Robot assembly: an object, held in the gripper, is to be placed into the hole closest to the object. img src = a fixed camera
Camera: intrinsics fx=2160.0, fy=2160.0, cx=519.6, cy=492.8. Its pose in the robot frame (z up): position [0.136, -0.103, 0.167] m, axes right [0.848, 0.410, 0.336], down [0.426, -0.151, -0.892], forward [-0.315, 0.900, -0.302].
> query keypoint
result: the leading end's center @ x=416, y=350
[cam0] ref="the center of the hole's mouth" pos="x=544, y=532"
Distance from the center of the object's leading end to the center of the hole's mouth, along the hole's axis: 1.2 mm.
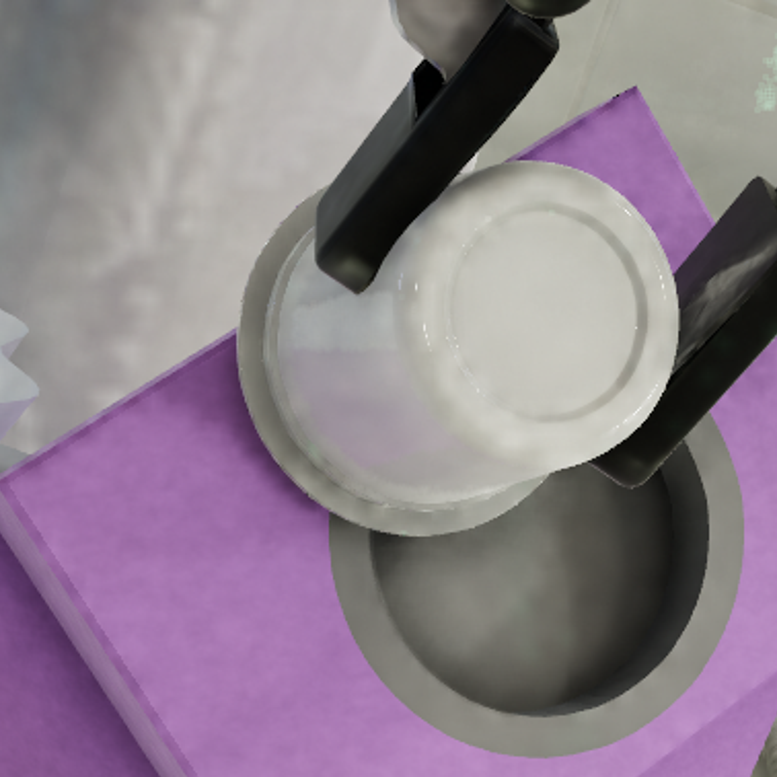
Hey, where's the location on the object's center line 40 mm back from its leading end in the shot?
x=530, y=316

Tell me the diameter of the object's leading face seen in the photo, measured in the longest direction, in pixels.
372 px

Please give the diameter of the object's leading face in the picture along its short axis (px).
346 px

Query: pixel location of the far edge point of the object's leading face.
x=583, y=322

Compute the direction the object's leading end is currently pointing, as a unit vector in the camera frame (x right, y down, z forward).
[-0.38, 0.04, 0.93]

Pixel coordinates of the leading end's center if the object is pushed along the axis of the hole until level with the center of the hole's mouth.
x=413, y=351

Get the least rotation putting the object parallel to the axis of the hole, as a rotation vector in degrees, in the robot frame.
[0, 0, -1]

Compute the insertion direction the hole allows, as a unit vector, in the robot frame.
[-0.58, 0.68, -0.44]

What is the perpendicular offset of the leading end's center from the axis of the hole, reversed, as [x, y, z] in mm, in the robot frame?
[23.5, 8.8, -17.6]

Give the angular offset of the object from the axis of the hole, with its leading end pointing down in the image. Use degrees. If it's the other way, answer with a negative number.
-1

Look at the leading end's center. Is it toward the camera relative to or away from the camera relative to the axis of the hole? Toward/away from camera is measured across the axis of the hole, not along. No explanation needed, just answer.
Toward

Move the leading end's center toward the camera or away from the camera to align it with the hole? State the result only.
Away

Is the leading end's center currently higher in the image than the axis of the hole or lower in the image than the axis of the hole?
Higher

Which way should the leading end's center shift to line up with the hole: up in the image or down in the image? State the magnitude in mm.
Down, 27 mm
